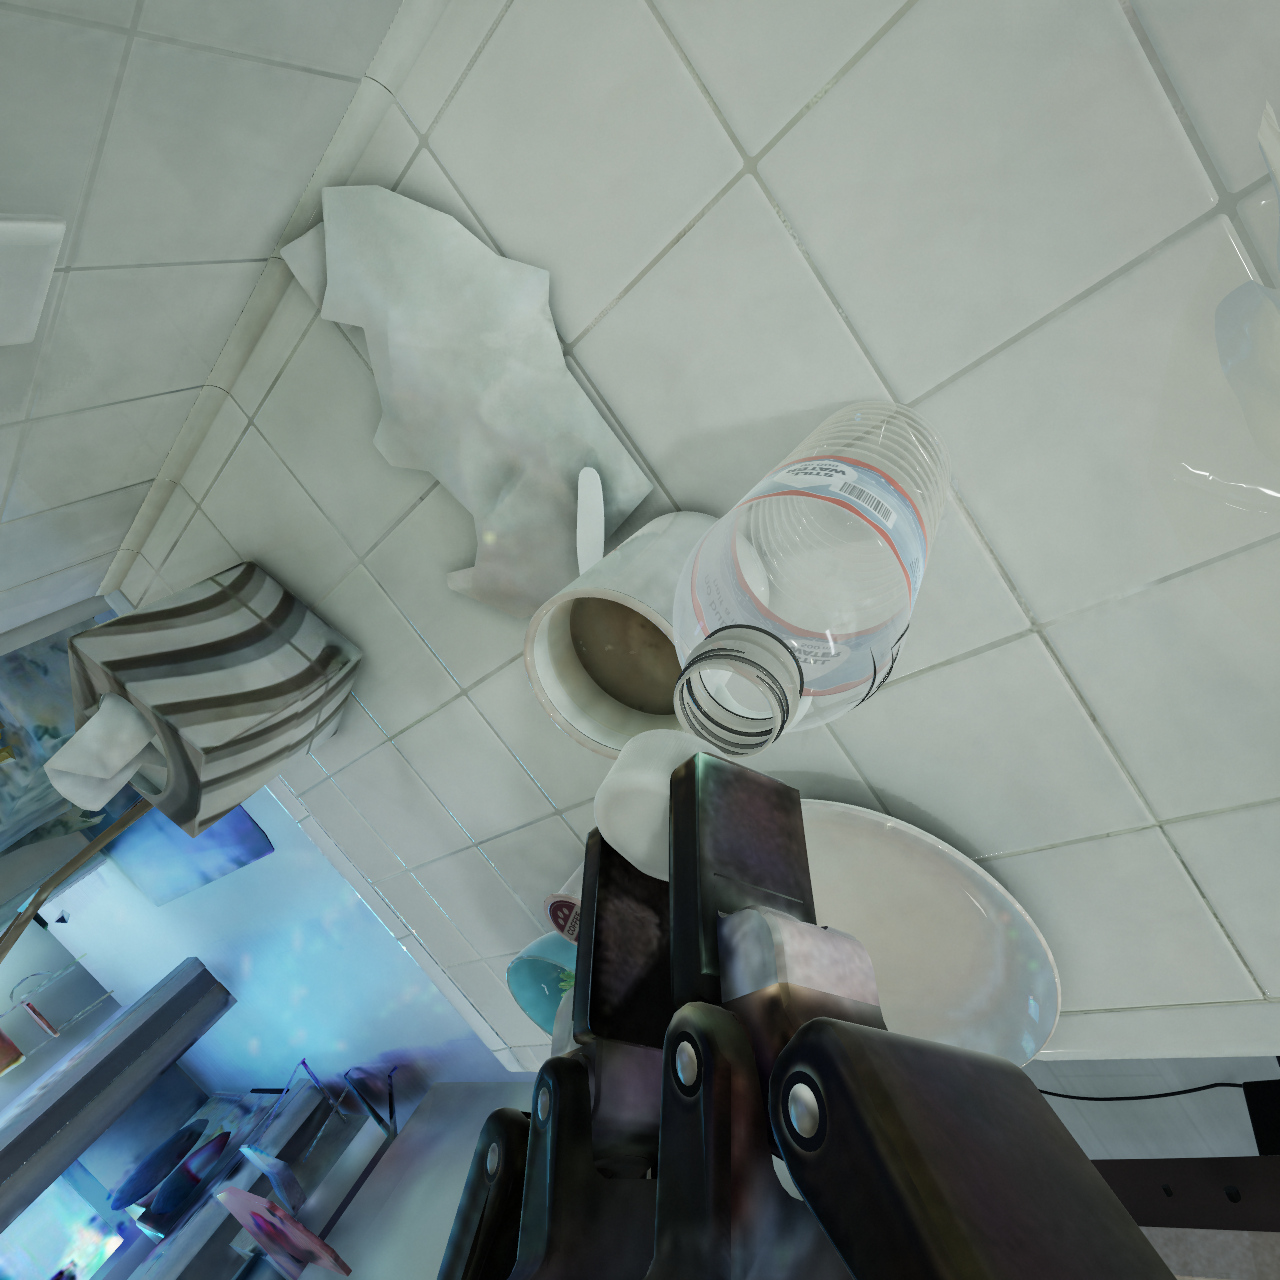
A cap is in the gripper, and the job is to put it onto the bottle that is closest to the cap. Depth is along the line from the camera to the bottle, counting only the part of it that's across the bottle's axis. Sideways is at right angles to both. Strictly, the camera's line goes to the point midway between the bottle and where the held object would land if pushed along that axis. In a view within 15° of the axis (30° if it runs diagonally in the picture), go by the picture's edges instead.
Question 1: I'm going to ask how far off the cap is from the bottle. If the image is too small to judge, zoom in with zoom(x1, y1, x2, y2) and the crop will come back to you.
zoom(570, 610, 880, 920)
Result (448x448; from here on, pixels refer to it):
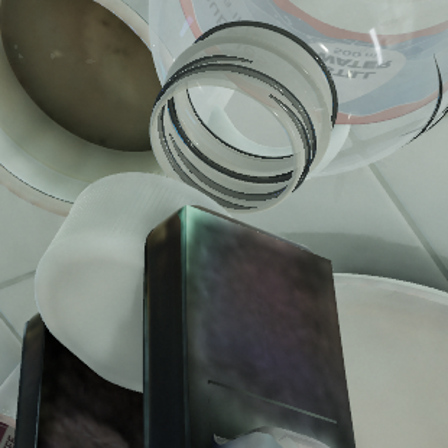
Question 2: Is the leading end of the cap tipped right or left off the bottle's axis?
left
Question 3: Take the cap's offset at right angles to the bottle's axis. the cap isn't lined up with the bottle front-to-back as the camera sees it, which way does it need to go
back, away from the camera
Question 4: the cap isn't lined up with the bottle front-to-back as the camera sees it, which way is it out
forward, toward the camera
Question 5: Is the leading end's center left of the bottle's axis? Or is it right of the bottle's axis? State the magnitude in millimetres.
0.4 mm right
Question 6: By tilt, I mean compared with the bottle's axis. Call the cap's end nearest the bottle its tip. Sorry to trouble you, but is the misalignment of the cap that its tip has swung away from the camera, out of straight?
No
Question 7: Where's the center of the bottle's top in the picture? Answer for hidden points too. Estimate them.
(221, 150)
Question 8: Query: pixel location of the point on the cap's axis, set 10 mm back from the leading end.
(133, 306)
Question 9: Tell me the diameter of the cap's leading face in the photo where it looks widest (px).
203
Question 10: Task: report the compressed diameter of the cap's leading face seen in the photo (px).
137
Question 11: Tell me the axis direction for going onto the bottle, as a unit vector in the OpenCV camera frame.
[0.43, -0.46, 0.78]
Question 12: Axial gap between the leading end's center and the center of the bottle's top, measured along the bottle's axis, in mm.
26.1 mm
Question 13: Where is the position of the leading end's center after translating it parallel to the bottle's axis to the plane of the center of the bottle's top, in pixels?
(229, 143)
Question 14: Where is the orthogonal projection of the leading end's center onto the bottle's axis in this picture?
(154, 258)
